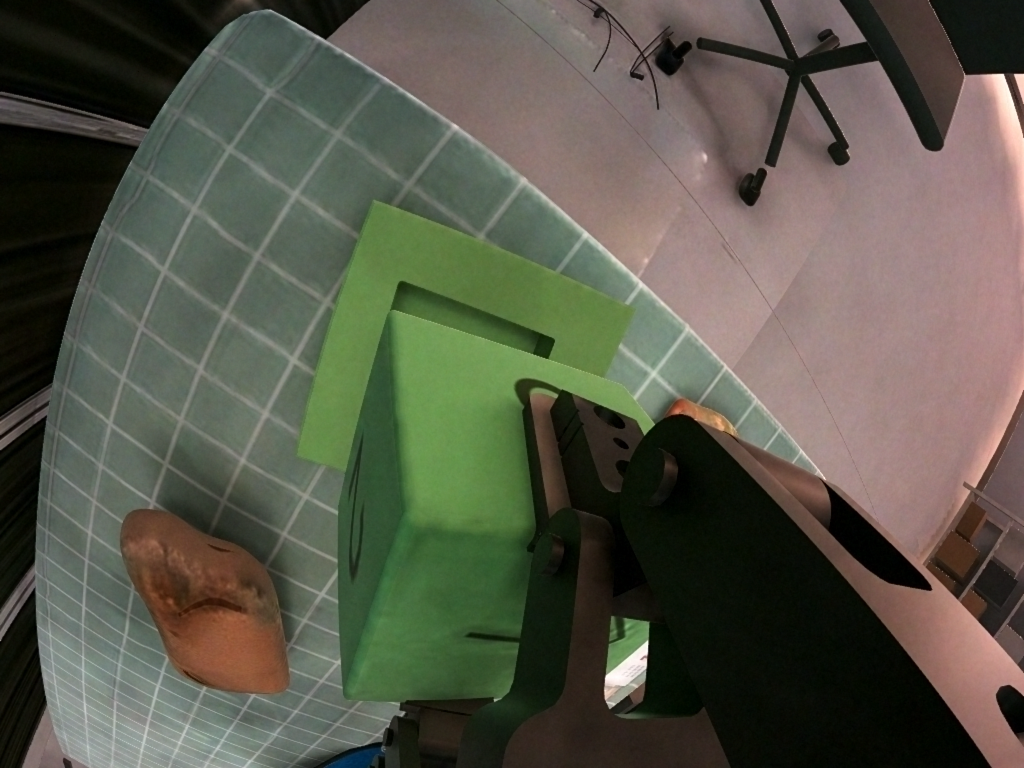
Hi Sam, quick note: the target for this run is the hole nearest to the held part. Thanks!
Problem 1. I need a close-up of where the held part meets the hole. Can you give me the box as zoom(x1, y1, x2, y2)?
zoom(190, 100, 760, 670)
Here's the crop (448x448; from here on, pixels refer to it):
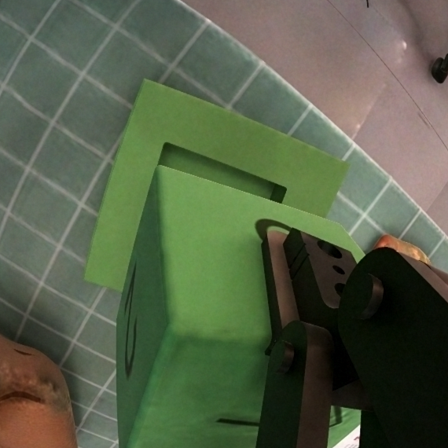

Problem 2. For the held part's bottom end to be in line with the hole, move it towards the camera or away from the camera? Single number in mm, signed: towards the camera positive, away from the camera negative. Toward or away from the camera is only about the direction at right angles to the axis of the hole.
-10

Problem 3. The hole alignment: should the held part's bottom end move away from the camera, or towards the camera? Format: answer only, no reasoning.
away

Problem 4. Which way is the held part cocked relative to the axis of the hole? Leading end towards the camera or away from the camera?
towards
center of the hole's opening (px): (208, 223)
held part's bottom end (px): (224, 272)
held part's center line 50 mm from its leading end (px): (260, 386)
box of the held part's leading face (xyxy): [106, 162, 346, 340]
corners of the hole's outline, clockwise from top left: (165, 141), (292, 189), (245, 291), (126, 256)
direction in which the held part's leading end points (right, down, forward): [-0.26, -0.53, 0.81]
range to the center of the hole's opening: 21.1 cm
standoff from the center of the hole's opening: 81 mm
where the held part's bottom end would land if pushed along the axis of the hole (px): (205, 207)
